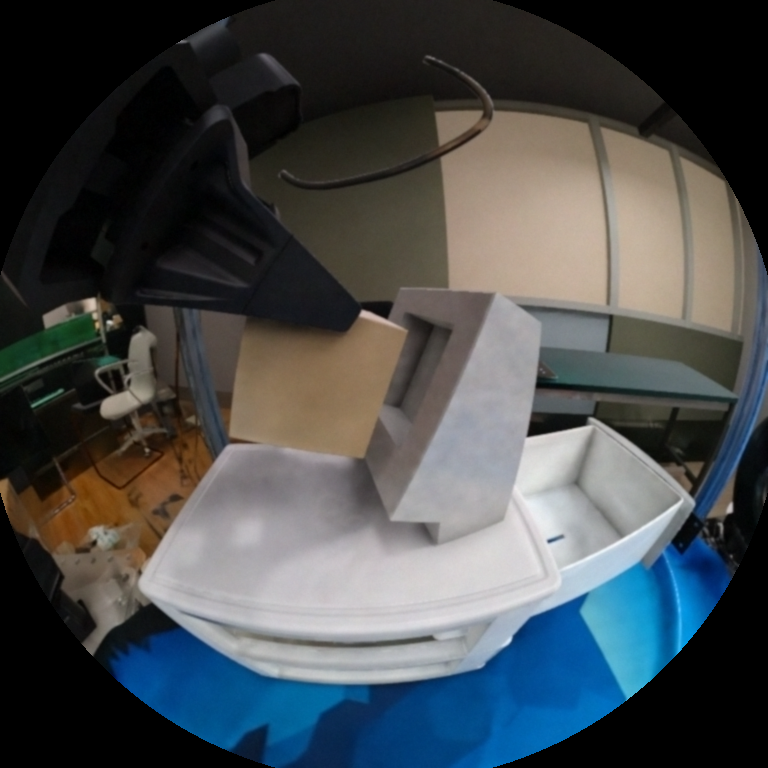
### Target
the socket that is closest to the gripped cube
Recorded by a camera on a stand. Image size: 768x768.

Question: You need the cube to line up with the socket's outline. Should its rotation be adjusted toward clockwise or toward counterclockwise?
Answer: It should be adjusted toward counterclockwise.

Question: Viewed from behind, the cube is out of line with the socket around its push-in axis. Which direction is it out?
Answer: Clockwise

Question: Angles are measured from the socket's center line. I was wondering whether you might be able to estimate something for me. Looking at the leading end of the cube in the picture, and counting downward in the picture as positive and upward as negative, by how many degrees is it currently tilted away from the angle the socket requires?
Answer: -4.0°

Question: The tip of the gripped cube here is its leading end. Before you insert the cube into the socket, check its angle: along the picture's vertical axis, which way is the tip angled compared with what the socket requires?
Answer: Up

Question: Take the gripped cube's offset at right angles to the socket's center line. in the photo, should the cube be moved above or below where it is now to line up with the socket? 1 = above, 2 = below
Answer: 1
